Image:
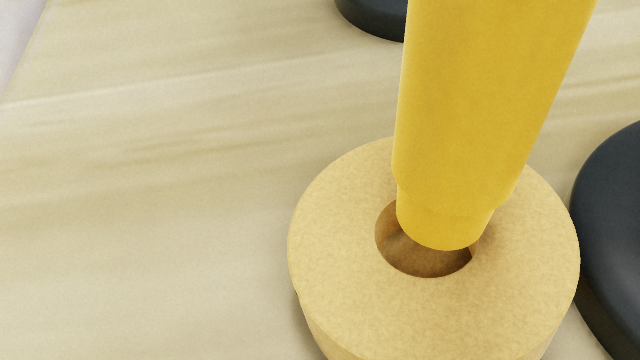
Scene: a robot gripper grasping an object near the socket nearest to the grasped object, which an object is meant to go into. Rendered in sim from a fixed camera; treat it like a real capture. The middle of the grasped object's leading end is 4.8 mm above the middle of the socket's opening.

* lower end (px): (440, 215)
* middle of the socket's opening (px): (425, 232)
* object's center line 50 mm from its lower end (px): (480, 62)
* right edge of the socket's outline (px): (479, 236)
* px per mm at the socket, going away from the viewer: 3.0
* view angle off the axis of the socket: 34°
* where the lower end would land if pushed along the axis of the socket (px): (439, 225)
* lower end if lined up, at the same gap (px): (426, 222)
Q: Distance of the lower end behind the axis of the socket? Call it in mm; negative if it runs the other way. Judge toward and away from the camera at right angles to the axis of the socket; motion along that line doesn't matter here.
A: 2.8
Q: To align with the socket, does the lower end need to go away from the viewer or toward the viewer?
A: toward
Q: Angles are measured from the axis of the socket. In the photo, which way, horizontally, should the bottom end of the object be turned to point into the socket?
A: Right
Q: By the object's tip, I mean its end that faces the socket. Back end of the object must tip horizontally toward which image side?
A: Left
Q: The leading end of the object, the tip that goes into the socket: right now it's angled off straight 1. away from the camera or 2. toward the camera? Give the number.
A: 2
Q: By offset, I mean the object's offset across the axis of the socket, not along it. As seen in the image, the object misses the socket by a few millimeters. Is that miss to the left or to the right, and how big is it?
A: To the right, 3.6 mm
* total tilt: 8°
